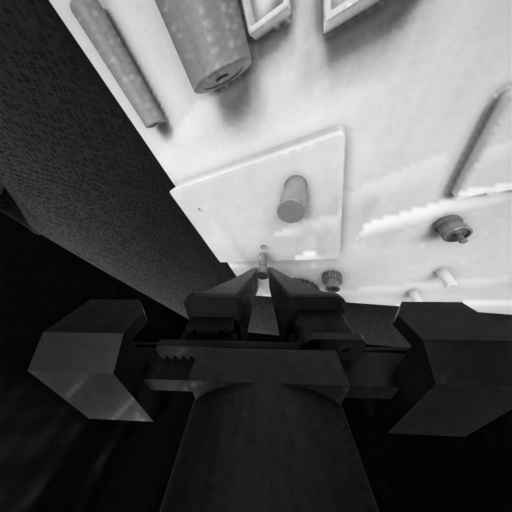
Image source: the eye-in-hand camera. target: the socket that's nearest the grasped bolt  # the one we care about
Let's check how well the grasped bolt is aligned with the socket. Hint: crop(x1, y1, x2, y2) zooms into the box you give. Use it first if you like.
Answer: crop(210, 190, 310, 290)
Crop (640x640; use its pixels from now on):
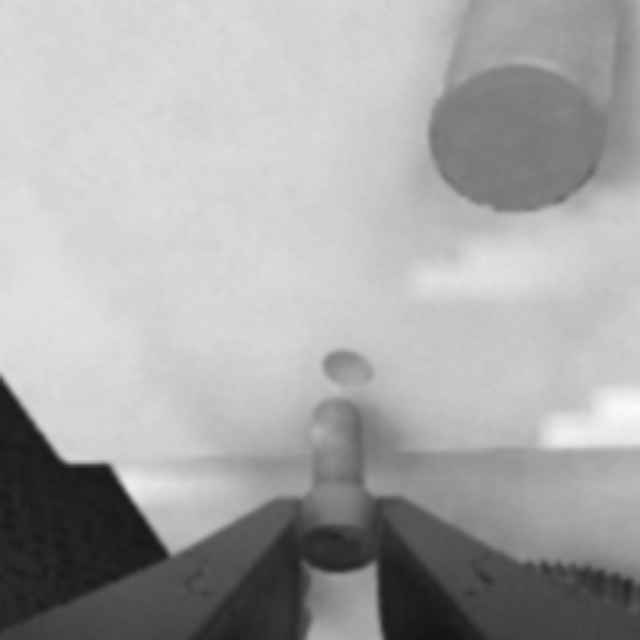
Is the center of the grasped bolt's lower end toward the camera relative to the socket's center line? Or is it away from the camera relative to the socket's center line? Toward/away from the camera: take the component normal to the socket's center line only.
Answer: away
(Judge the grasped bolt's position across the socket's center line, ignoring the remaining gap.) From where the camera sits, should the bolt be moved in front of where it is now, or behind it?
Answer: in front
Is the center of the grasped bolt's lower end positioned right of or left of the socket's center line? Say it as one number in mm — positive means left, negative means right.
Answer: -0.6
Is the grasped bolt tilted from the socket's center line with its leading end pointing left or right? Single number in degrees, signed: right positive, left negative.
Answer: -13.7
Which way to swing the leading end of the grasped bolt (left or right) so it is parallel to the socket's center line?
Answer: right
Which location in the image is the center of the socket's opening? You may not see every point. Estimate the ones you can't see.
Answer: (347, 370)
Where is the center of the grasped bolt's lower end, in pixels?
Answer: (336, 414)
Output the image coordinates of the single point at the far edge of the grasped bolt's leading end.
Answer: (331, 430)
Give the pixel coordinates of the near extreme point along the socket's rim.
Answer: (353, 353)
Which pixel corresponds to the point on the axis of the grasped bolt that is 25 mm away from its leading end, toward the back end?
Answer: (338, 532)
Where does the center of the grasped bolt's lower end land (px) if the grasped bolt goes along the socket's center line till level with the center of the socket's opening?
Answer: (348, 378)
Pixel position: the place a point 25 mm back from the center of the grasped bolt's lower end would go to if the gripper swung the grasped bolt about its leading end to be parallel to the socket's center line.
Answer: (299, 530)
